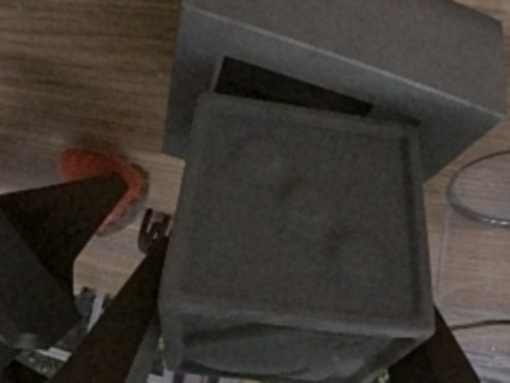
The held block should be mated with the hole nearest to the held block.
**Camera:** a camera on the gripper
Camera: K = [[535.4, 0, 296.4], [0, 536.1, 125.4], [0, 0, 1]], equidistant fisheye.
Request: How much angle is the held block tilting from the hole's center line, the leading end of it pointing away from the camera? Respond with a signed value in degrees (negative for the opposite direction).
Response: 10
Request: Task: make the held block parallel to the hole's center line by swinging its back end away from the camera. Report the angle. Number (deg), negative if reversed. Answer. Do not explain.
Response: 10
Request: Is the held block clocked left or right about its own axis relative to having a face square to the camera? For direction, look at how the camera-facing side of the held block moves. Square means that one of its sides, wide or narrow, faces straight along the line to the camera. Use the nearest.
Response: right
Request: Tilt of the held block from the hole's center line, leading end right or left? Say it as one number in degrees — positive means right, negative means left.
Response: -7
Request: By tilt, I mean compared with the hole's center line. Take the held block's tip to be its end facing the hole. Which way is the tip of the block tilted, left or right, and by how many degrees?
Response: Left, 7 degrees
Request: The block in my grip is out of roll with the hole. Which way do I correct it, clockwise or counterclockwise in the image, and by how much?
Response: Clockwise, by 6°.
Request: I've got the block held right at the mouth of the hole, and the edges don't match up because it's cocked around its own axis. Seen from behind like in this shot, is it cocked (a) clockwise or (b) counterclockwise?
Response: b
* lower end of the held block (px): [291, 169]
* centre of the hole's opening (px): [294, 137]
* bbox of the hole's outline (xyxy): [194, 53, 423, 196]
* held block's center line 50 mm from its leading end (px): [281, 342]
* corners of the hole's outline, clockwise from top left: [218, 53], [423, 121], [348, 196], [194, 149]
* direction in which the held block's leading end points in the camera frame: [0.04, -0.76, 0.65]
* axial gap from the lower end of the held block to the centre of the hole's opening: 12 mm
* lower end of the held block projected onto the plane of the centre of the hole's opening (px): [299, 133]
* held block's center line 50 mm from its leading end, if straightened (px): [252, 345]
